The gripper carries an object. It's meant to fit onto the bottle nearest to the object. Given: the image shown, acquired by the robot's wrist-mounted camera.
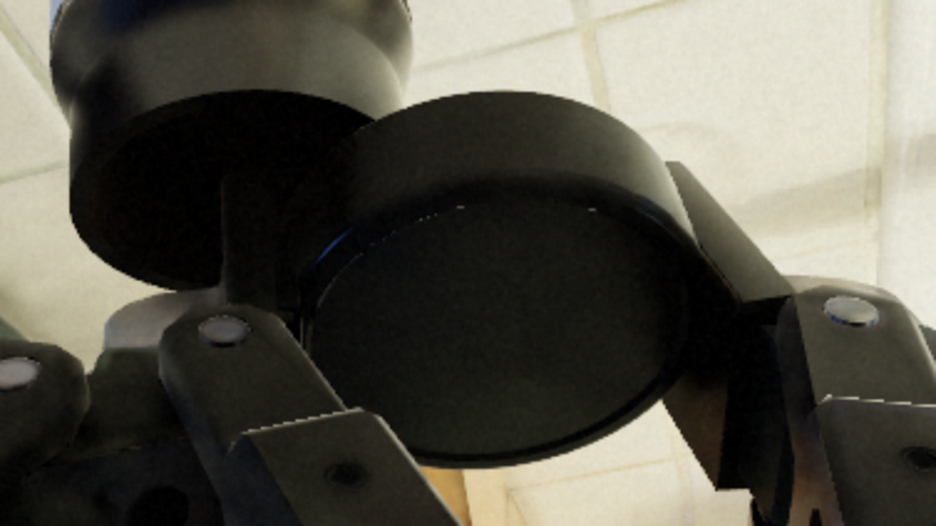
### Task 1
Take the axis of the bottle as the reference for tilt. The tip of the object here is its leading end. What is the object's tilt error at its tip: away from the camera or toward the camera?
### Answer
The tip is off by 12° away from the camera.

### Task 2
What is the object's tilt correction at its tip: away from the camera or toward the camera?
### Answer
The tip needs 12° toward the camera.

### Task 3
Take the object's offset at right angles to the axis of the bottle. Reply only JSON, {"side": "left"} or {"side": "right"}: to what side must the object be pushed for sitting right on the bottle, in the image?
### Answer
{"side": "left"}
